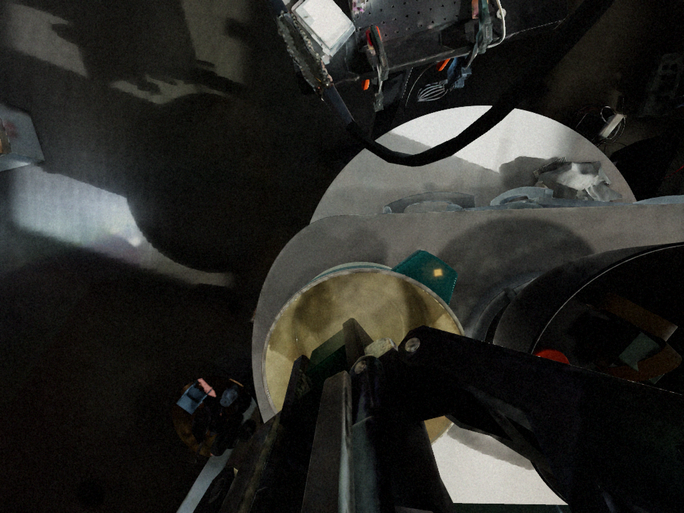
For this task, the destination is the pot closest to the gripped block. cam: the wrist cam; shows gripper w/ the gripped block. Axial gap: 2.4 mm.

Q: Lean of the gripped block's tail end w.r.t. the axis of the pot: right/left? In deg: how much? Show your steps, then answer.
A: Leading end at [348, 357]
10 mm back along its center line: [348, 367]
If it were straight, that would be at [348, 368]
The difference has a component of 0.1 px right
At about 1.86 px/mm, that's 0.1 / 1.86 = 0.1 mm
Its tail end leans asin(0.1 / 10) = 1° that way, so its leading end points left
So: 1° right
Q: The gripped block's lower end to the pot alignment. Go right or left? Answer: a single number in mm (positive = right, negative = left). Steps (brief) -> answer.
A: Leading end at [348, 357], pot at [364, 372]
Gap along the axis ≈ 2.4 mm
Pushed straight in, it lands at [348, 355]
Its miss has a component of 15.1 px left
Scale that way ≈ 1.69 px/mm
Offset = 15.1 / 1.69 = 8.9 mm
So: +8.9
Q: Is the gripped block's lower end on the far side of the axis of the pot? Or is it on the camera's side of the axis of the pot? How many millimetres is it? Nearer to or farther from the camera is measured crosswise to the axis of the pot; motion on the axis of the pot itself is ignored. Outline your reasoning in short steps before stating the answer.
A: Leading end at [348, 357], pot at [364, 372]
Gap along the axis ≈ 2.4 mm
Pushed straight in, it lands at [348, 355]
Its miss has a component of 17.8 px towards the camera
Scale that way ≈ 1.59 px/mm
Offset = 17.8 / 1.59 = 11.2 mm
So: 11.2 mm to the camera's side
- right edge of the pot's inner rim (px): [468, 369]
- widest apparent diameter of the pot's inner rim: 204 px
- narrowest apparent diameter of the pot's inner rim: 190 px
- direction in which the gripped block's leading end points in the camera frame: [0.03, -0.10, 0.99]
